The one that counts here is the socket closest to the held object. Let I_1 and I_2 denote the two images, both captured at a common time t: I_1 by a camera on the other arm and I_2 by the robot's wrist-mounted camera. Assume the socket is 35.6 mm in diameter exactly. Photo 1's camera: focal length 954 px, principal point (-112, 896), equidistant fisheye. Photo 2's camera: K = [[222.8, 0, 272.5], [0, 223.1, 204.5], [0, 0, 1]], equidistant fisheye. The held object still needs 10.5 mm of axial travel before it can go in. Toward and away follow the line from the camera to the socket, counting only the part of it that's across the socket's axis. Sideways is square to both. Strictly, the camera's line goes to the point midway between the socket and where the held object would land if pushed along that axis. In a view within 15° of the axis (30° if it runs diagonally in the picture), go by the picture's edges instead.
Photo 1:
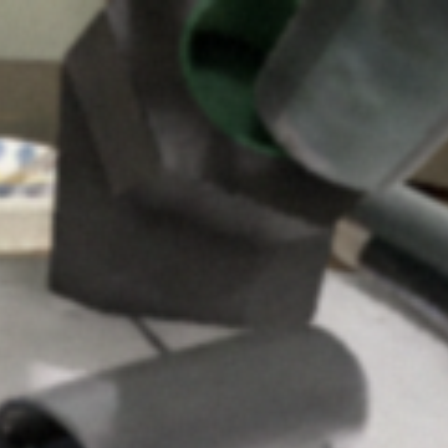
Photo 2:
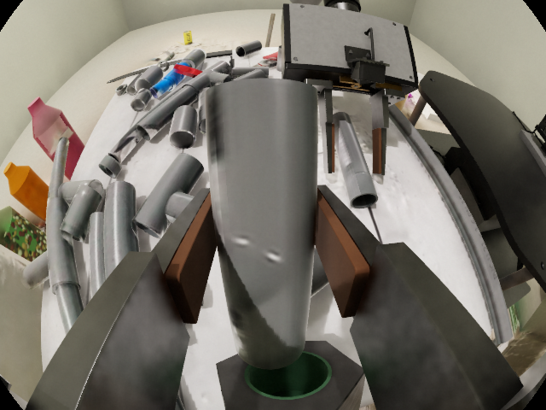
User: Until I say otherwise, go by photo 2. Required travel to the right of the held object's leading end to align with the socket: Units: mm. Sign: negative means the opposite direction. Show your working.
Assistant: Leading end at (269, 341), socket at (288, 371)
Gap along the axis ≈ 10.5 mm
Pushed straight in, it lands at (270, 358)
Its miss has a component of 16.5 px to the left
Scale that way ≈ 2.15 px/mm
Offset = 16.5 / 2.15 = 7.7 mm
Answer: 7.7
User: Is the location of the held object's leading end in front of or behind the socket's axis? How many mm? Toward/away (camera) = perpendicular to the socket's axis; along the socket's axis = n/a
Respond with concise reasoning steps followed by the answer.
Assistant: Photo 2: leading end at (269, 341), socket at (288, 371)
Photo 1: leading end at (337, 119), socket at (275, 69)
Let g be the gap along the axis, d the offset away from photo 2's camera, and s the offset to the right in photo 2
s ≈ -7.7 mm
In photo 2 it looks 15.2 mm out along the axis: 0.79 g + 0.61 d + 0.03 s = 15.2
In photo 1 it looks 4.2 mm out along the axis: 0.51 g - 0.54 d - 0.67 s = 4.2
Solving: g = 10.5 mm, d = 11.7 mm
Answer: Behind, 11.7 mm
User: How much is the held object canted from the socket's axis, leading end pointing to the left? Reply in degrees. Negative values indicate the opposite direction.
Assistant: 1
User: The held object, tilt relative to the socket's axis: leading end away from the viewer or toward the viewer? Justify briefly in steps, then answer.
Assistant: If it were straight, the held object would be seen about 60° from end-on
It's seen about 37° from end-on
Its rear end leans 60 - 37 = 23° toward the viewer, so its leading end points away from the viewer
Answer: Away
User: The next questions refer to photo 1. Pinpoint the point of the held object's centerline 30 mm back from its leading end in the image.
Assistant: (410, 28)
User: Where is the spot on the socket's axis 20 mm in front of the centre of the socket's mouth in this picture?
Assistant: (322, 44)
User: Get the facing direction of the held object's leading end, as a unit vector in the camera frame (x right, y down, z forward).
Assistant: [-0.02, -0.15, 0.99]
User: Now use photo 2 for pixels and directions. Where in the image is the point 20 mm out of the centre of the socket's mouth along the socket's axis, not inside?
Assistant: (287, 335)
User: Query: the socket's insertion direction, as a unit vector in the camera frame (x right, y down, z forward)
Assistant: [0.04, 1.00, -0.09]
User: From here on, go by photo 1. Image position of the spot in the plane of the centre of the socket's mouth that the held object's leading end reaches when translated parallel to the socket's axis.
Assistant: (312, 129)
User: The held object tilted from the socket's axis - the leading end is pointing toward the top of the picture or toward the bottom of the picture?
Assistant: Down
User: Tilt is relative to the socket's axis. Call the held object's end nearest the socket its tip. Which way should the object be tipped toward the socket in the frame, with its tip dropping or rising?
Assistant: rising
